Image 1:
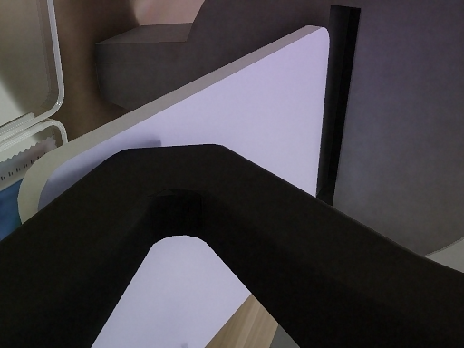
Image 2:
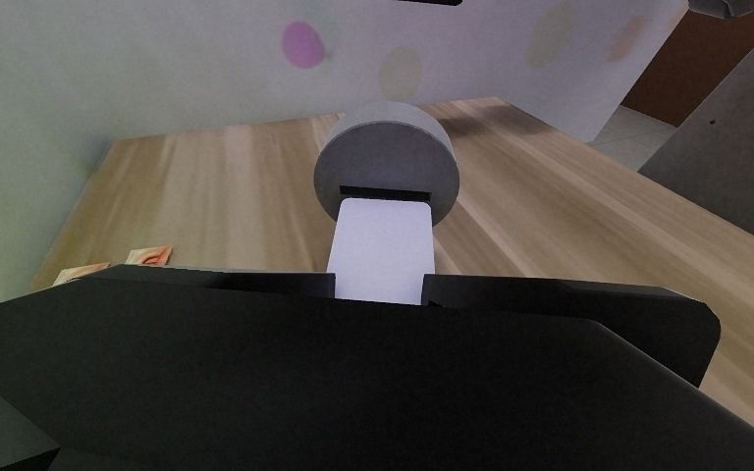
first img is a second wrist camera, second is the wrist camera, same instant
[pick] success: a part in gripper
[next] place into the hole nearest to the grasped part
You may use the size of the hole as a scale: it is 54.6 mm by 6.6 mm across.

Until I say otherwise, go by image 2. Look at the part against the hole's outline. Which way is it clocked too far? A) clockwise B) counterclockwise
B
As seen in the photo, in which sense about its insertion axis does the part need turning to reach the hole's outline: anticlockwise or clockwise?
clockwise
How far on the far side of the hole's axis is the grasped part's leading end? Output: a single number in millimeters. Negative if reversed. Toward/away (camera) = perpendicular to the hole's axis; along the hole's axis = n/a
+2.2
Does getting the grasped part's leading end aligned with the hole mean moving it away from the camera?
no
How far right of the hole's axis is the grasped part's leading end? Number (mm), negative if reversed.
+0.8
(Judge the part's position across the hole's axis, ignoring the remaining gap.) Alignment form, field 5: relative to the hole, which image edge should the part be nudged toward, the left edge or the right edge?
Left edge
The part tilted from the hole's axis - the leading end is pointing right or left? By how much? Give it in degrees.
right, 0.2°
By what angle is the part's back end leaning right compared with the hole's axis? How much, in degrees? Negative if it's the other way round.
-0.2
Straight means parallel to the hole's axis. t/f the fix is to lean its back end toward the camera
true
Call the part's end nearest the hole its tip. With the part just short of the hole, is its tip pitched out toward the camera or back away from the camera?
Out toward the camera
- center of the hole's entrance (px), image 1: (330, 121)
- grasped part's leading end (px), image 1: (314, 131)
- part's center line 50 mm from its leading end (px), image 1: (185, 242)
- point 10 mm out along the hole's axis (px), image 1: (317, 138)
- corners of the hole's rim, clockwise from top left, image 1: (330, 4), (360, 8), (330, 216), (307, 210)
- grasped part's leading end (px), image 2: (385, 202)
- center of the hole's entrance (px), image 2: (385, 193)
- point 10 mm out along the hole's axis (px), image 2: (384, 204)
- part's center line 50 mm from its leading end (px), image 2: (380, 279)
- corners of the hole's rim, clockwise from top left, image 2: (339, 185), (432, 192), (429, 201), (340, 194)
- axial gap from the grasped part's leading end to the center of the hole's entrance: 5.2 mm
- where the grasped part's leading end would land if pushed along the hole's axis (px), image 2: (386, 196)
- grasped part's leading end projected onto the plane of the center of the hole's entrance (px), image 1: (321, 123)
